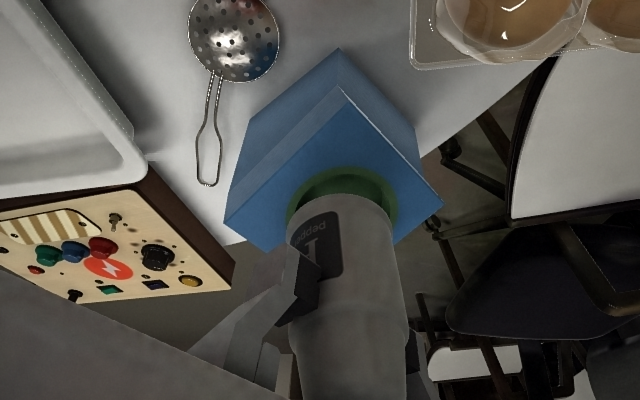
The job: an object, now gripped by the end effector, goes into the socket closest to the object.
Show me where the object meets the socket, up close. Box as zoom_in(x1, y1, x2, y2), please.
zoom_in(170, 70, 490, 390)
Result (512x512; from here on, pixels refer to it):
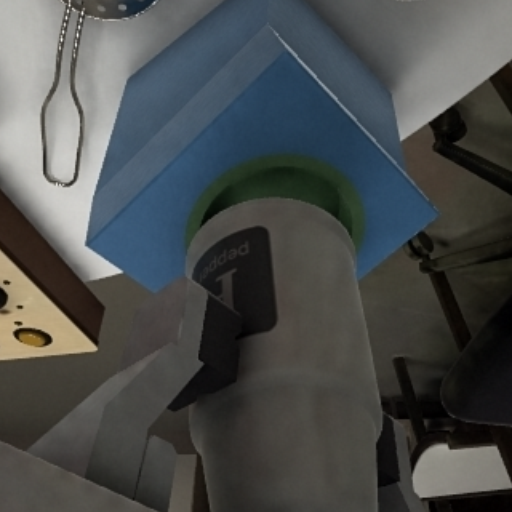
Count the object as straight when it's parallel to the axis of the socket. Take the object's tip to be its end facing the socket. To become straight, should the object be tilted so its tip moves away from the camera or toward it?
It should be tilted so its tip moves away from the camera.
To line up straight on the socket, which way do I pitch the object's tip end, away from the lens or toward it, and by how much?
Away from the lens, 4°
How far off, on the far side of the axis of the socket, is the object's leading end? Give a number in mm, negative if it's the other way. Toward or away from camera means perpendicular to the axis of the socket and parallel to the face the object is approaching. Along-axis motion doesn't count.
-3.4
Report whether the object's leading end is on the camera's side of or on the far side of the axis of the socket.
Camera's side
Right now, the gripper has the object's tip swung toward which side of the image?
Right
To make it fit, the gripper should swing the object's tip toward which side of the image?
Left
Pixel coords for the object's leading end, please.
(270, 265)
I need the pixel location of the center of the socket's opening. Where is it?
(276, 237)
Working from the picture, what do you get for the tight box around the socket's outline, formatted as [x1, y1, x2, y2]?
[198, 166, 352, 298]
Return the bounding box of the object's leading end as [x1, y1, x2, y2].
[186, 196, 355, 323]
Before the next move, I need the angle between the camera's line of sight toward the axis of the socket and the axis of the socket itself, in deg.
35°
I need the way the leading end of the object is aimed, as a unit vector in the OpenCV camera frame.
[-0.02, -0.59, 0.81]
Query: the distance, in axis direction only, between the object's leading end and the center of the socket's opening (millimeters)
16.8 mm
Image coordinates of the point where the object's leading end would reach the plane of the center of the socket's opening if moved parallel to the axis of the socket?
(260, 232)
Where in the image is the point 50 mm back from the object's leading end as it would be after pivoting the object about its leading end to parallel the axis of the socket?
(315, 412)
